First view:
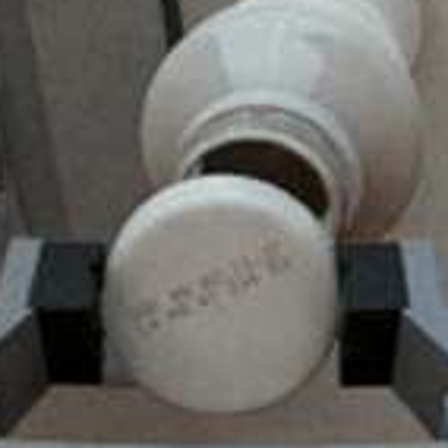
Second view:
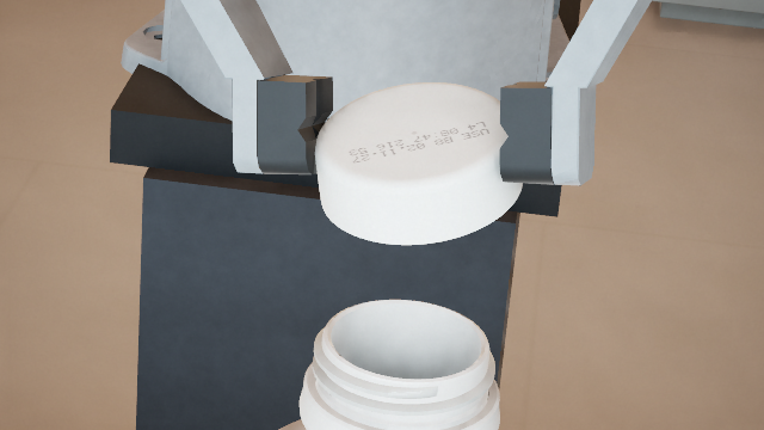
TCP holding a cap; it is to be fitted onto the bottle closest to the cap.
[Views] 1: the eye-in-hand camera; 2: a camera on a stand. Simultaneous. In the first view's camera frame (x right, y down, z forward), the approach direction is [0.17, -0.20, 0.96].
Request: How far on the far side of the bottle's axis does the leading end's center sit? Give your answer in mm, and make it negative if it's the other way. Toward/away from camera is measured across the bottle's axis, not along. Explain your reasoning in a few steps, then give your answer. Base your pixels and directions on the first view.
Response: The first view: leading end at (222, 287), bottle at (254, 212)
The second view: leading end at (421, 188), bottle at (406, 338)
Let g be the gap along the axis, d the offset away from the first view's camera, and s the offset to the right in the first view
s ≈ -0.3 mm
In the first view it looks 13.8 mm out along the axis: 0.42 g + 0.91 d = 13.8
In the second view it looks 28.6 mm out along the axis: 0.87 g + 0.42 d + 0.26 s = 28.6
Solving: g = 33.0 mm, d = -0.1 mm
So: -0.1
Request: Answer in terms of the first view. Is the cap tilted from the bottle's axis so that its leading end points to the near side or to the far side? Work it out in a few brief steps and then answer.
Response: Leading end at (222, 287)
10 mm back along its center line: (221, 306)
If it were straight, that would be at (211, 315)
The difference has a component of 11.4 px to the near side
At about 5.37 px/mm, that's 11.4 / 5.37 = 2.1 mm
Its rear end leans asin(2.1 / 10) = 12° that way, so its leading end points to the far side
So: Far side
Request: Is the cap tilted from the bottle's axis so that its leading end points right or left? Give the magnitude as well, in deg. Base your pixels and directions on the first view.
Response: Left, 5°
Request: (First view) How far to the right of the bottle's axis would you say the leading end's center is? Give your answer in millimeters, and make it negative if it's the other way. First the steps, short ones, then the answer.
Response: Leading end at (222, 287), bottle at (254, 212)
Gap along the axis ≈ 33.0 mm
Pushed straight on, it lands at (253, 211)
Its miss has a component of 1.5 px left
Scale that way ≈ 5.09 px/mm
Offset = 1.5 / 5.09 = 0.3 mm
So: -0.3
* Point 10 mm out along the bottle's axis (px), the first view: (246, 232)
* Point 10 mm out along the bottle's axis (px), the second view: (410, 293)
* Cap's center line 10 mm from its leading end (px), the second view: (416, 144)
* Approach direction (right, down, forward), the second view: [-0.08, 0.89, 0.44]
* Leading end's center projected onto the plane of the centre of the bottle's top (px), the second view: (407, 339)
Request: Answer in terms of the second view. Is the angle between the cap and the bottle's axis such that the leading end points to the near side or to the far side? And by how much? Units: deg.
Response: Far side, 8°
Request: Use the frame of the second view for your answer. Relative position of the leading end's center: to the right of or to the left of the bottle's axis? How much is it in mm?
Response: Right, 0.2 mm
